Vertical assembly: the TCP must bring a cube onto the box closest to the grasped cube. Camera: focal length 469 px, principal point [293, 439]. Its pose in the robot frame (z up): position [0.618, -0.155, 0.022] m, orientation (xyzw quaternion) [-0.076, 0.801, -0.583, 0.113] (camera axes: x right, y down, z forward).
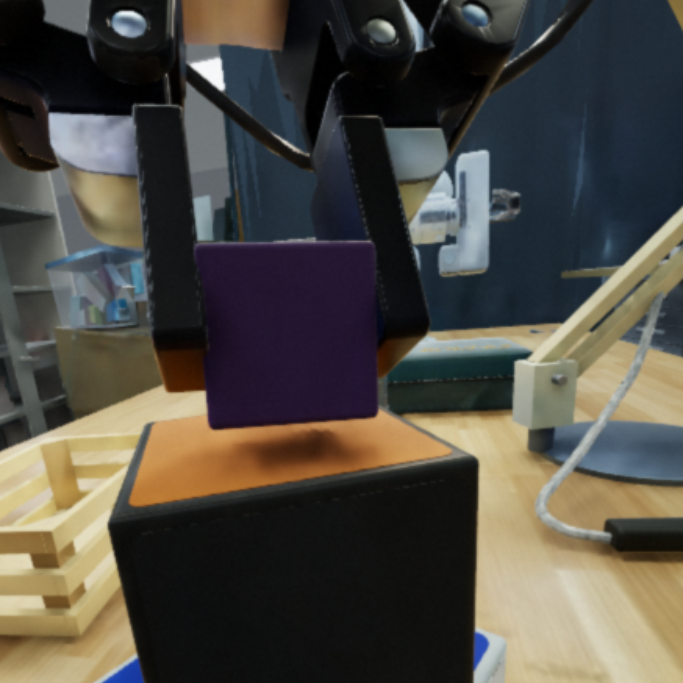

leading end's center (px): [283, 414]
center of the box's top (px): [274, 434]
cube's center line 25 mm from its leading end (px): [275, 260]
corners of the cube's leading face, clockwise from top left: [209, 411], [336, 402], [380, 418], [208, 431]
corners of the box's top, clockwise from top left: [143, 421], [359, 391], [483, 455], [103, 520]
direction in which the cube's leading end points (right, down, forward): [0.05, 0.98, 0.18]
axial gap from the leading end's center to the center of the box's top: 5.9 mm
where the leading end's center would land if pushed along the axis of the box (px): [287, 447]
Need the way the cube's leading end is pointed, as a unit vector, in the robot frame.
[0.01, 0.12, -0.99]
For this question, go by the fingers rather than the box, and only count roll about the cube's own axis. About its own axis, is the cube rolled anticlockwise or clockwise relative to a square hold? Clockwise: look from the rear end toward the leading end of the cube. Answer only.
clockwise
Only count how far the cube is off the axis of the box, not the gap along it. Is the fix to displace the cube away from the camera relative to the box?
Yes
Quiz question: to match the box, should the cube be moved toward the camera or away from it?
Away from it
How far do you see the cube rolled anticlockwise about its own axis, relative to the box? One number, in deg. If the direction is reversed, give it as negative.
-2
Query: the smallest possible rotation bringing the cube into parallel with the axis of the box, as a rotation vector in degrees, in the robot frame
[-7, 1, 0]
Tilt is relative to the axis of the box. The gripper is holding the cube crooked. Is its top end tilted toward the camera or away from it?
away
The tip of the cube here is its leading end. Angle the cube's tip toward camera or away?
away
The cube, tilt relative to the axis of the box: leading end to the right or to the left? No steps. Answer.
left
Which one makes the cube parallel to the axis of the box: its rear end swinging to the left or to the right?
left
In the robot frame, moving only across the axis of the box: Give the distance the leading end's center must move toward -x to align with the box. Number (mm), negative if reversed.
-4.7
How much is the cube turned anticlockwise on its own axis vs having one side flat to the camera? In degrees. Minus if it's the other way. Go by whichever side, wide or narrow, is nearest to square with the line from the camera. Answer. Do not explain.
8
